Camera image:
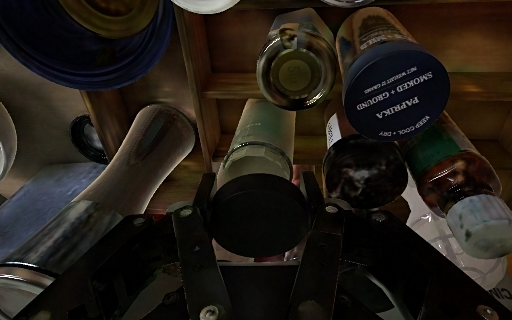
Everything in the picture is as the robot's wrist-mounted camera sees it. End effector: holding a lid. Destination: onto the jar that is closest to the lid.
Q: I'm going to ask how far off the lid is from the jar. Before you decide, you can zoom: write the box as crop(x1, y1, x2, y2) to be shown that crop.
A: crop(150, 70, 370, 290)
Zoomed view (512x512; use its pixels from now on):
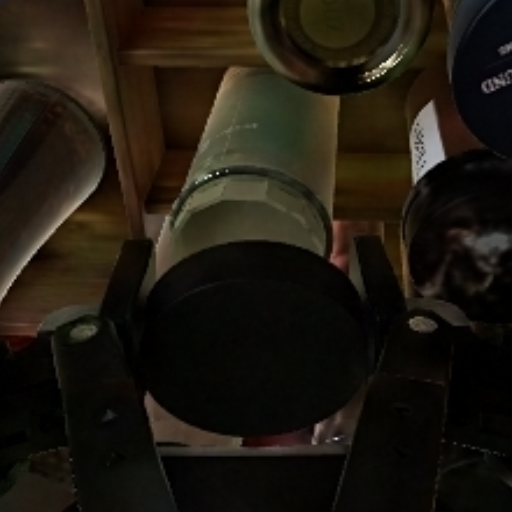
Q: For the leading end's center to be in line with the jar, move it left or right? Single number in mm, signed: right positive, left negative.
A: -5
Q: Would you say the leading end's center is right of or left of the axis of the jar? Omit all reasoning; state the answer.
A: right
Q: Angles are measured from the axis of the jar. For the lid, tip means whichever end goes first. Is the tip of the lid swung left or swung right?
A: It's swung left.
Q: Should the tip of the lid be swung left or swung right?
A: It should be swung right.
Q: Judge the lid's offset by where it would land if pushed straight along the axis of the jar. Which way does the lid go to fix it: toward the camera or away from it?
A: Away from the camera, 14 mm.
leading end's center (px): (253, 326)
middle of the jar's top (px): (245, 258)
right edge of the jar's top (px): (323, 273)
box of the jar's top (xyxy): [171, 194, 323, 316]
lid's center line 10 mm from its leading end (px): (253, 359)
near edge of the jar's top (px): (257, 195)
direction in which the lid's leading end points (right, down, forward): [-0.01, -0.59, 0.81]
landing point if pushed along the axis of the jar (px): (271, 223)
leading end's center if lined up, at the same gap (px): (224, 363)
